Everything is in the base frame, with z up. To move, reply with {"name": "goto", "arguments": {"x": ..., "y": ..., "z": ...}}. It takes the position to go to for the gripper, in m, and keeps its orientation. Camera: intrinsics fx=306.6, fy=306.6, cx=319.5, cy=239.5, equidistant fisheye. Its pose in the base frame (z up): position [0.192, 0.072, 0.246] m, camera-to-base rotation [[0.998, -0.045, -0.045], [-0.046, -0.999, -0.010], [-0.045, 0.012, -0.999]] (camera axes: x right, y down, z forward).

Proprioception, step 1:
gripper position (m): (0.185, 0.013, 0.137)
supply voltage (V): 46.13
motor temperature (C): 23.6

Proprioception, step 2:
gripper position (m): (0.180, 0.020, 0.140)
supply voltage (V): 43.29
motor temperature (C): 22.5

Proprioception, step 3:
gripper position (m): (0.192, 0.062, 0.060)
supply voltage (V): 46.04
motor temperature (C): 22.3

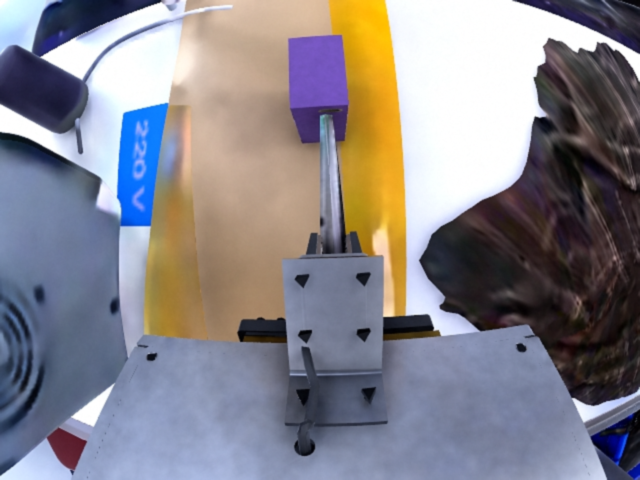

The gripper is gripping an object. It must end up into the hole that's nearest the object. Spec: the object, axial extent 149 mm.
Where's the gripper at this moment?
(0.192, 0.062, 0.060)
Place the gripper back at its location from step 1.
{"name": "goto", "arguments": {"x": 0.185, "y": 0.013, "z": 0.137}}
